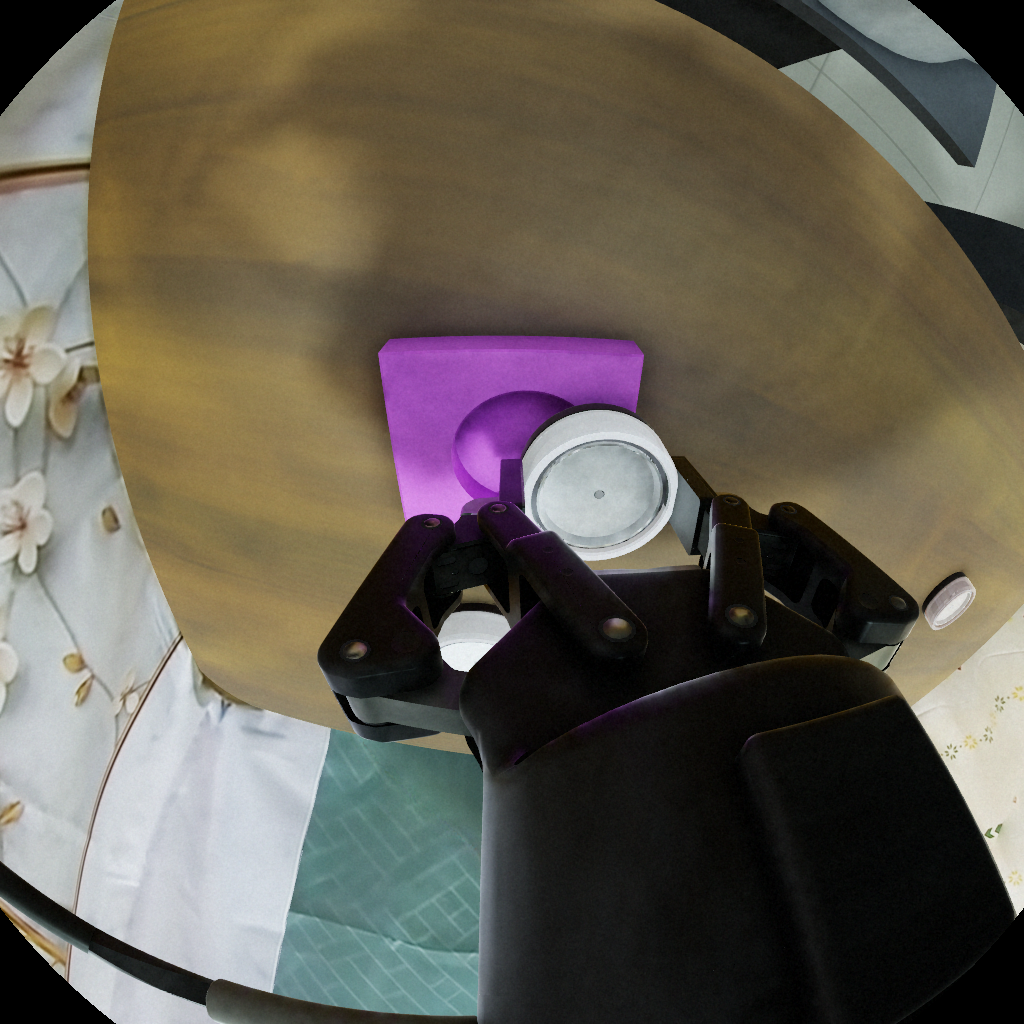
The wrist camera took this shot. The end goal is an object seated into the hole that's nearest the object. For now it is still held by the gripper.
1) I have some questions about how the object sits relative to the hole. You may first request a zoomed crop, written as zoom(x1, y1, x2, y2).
zoom(360, 270, 830, 740)
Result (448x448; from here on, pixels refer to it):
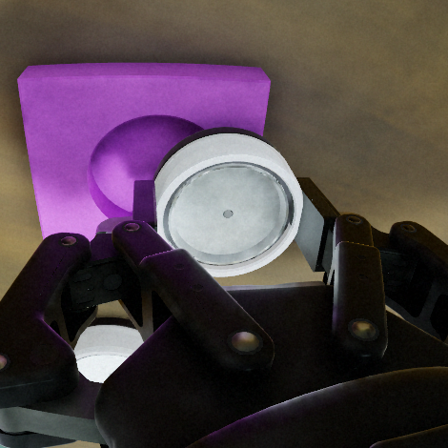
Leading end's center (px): (220, 188)
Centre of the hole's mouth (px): (158, 180)
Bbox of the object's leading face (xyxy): [151, 125, 286, 242]
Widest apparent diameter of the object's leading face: 137 px
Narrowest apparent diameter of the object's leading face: 115 px
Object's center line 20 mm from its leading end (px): (229, 217)
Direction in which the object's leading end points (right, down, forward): [-0.01, -0.62, 0.79]
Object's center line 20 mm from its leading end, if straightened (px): (227, 218)
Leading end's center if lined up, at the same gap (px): (158, 189)
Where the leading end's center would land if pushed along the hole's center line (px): (218, 180)
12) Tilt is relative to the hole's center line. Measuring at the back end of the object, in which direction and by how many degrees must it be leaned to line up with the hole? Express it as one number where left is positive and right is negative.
+1.6°
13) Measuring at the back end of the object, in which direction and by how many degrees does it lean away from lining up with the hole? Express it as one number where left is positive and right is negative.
-1.6°
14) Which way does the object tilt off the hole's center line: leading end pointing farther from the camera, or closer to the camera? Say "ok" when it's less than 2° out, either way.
ok
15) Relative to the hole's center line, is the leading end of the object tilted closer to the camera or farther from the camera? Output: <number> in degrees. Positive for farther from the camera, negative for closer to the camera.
1.1
